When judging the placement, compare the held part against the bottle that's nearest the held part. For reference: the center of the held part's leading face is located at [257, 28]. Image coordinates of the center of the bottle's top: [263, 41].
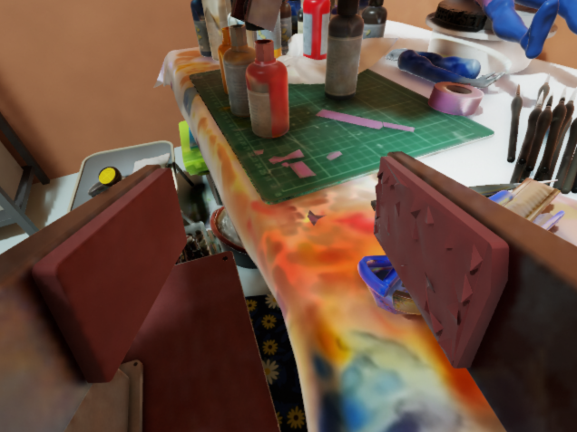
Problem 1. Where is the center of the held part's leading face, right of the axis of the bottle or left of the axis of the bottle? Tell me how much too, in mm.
3.9 mm left
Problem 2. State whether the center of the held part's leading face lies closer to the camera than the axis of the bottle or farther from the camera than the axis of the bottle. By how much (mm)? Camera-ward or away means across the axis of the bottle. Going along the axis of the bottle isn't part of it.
Hard to tell from this view: probably between 2.0 mm farther and 14.0 mm farther. I'd look again from closer, or from another side.
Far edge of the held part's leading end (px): [257, 25]
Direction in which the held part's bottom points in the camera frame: [0.05, 0.73, 0.68]
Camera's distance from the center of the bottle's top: 27.1 cm
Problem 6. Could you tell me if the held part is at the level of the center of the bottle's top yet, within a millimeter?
No
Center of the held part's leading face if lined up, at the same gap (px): [263, 29]
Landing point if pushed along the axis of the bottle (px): [258, 39]
